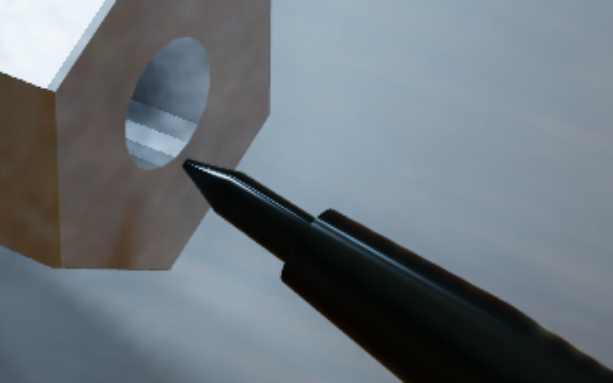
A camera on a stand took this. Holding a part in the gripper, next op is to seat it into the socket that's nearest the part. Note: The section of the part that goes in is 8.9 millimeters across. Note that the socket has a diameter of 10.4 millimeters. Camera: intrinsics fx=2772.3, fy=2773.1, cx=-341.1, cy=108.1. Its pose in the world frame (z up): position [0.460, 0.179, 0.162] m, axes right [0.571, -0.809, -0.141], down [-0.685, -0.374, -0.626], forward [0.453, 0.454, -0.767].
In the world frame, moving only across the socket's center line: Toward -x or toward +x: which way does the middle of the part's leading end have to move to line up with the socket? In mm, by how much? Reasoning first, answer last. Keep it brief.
Move toward the bottom of the picture ≈ -3.7 mm, along [-0.82, -0.03, -0.58]
Move further from the camera ≈ 0.5 mm, along [0.57, -0.23, -0.79]
x: -3.7 × -0.82 + 0.5 × 0.57 = 3.3 mm
Answer: +x, 3.3 mm

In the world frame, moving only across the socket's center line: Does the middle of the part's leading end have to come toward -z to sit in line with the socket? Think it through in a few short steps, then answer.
Move toward the bottom of the picture ≈ -3.7 mm, along [-0.82, -0.03, -0.58]
Move further from the camera ≈ 0.5 mm, along [0.57, -0.23, -0.79]
z: -3.7 × -0.58 + 0.5 × -0.79 = 1.8 mm
Answer: No

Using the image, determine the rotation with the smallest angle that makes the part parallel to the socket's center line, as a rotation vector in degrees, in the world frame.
[-17, 2, 3]

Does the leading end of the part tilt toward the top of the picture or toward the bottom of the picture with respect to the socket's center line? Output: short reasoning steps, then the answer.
Leading end at [185, 163]
20 mm back along its center line: [412, 316]
If it were straight, that would be at [422, 255]
The difference has a component of 61.6 px toward the bottom of the picture
At about 14.28 px/mm, that's 61.6 / 14.28 = 4.3 mm
Its tail end leans asin(4.3 / 20) = 12° that way, so its leading end points toward the top of the picture
Answer: Up

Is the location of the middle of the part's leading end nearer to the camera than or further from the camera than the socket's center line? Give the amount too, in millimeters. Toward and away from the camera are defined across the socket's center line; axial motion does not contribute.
Nearer, 0.5 mm

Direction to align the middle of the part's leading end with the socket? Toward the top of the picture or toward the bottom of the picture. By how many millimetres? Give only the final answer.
Up, 3.7 mm

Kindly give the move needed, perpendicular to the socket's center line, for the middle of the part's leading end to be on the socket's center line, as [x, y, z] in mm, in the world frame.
[3.3, 0.0, 1.8]

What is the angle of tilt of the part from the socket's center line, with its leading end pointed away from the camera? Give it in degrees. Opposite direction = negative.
-12

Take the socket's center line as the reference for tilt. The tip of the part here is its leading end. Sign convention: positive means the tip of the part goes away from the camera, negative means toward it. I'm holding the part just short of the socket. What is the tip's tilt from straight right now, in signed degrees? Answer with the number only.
-12
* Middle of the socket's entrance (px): [168, 103]
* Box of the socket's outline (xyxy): [125, 37, 209, 169]
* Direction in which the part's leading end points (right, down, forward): [-0.72, -0.53, 0.45]
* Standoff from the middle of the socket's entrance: 3.5 mm
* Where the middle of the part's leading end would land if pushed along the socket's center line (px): [147, 148]
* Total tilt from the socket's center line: 17 degrees
